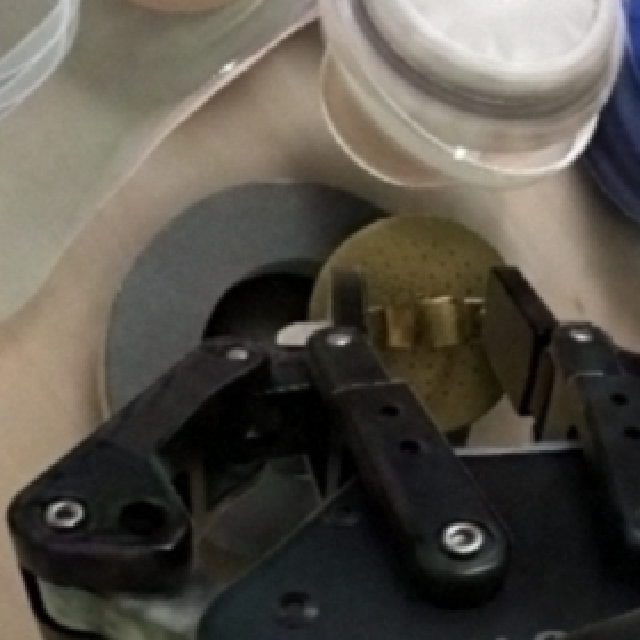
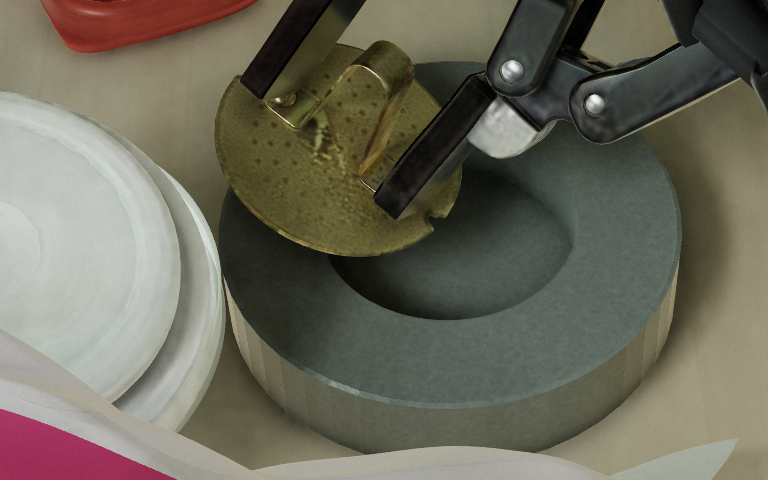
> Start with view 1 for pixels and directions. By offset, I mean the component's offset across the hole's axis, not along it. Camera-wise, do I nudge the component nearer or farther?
nearer
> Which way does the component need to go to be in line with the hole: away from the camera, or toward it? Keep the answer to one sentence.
It needs to go toward the camera.
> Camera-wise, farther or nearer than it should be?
Farther
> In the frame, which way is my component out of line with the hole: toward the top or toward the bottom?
top
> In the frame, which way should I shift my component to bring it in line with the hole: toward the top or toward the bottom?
bottom
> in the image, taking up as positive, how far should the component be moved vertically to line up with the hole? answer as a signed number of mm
-1.1 mm
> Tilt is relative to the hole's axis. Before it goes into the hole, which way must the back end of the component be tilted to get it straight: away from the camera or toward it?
The back end must be tilted 21° away from the camera.
